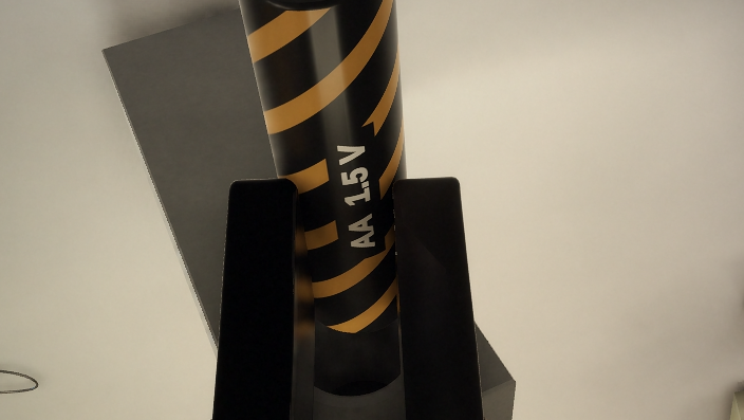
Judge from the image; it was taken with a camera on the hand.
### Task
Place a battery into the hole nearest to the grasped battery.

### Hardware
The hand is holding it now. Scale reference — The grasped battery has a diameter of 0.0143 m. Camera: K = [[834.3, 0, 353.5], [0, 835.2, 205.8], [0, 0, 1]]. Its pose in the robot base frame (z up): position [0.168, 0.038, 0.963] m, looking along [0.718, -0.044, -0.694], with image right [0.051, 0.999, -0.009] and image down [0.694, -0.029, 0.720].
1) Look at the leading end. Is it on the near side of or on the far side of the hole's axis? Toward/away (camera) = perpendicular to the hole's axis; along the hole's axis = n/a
Far side
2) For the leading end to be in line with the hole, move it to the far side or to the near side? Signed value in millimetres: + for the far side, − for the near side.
-2.7
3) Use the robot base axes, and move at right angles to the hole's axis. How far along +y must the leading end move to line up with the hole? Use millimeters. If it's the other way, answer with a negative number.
-1.4
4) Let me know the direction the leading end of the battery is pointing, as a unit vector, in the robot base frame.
[1.00, 0.04, -0.02]
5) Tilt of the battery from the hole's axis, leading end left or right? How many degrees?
Right, 1°
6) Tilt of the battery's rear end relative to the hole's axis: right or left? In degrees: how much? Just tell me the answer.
Left, 1°
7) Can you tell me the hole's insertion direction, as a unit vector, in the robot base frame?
[1.00, 0.03, 0.00]
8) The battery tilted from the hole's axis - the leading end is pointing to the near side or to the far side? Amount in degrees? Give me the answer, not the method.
Far side, 1°
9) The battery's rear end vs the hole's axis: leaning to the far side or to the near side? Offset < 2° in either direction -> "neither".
neither
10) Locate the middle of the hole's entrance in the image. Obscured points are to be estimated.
(352, 343)
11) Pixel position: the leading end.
(359, 291)
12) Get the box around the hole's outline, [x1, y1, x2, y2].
[293, 296, 412, 396]
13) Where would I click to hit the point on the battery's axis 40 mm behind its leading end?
(323, 37)
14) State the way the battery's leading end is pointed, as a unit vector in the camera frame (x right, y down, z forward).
[0.09, 0.68, 0.73]
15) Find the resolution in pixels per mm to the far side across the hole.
6.2
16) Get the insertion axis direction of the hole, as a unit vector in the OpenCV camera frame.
[0.08, 0.69, 0.72]
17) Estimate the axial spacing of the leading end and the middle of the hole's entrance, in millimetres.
7.7 mm
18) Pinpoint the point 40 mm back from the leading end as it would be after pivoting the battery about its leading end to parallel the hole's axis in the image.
(328, 33)
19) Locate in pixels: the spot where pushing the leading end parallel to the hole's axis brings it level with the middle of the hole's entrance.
(363, 325)
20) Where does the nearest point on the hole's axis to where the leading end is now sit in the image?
(347, 309)
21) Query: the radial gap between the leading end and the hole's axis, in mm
3.2 mm
